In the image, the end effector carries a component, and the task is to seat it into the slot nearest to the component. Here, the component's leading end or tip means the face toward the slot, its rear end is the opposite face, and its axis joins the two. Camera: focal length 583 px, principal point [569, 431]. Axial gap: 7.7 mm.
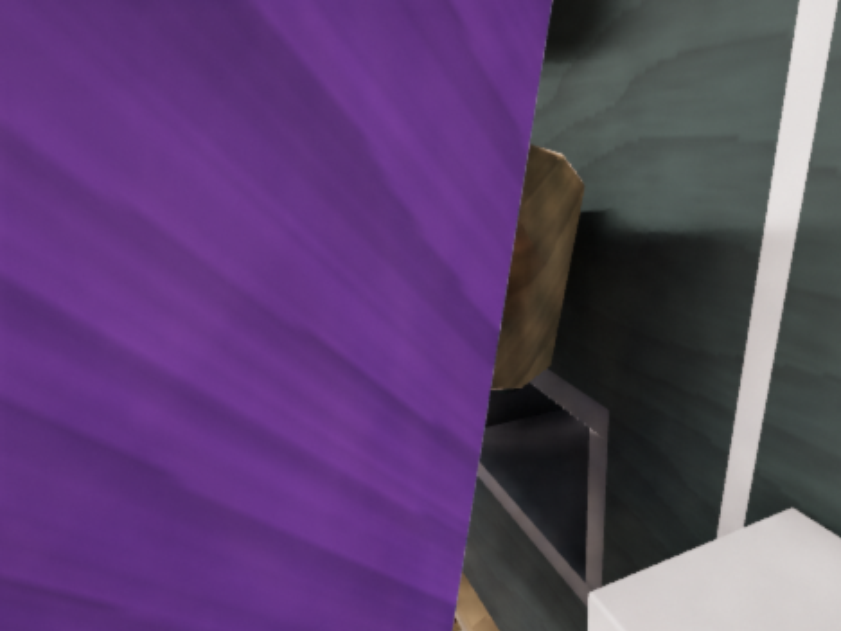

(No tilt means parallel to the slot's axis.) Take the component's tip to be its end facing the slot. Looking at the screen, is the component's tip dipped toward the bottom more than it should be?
Yes
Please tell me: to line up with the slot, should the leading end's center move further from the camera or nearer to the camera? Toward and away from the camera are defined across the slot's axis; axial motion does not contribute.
further
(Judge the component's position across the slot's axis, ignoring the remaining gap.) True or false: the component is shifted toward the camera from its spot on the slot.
True
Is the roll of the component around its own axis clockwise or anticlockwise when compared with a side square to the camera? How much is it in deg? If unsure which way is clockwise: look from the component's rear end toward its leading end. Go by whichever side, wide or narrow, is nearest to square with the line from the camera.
clockwise, 4°
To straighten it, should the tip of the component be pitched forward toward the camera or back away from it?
The tip should be pitched forward toward the camera.
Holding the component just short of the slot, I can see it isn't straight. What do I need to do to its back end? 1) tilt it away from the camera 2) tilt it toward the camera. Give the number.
1
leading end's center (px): [452, 244]
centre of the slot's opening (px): [506, 433]
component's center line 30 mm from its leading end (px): [81, 188]
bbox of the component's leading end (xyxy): [367, 150, 593, 375]
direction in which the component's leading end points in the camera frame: [0.73, -0.09, 0.68]
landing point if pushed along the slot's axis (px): [518, 238]
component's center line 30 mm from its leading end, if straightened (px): [103, 277]
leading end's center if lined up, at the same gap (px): [454, 446]
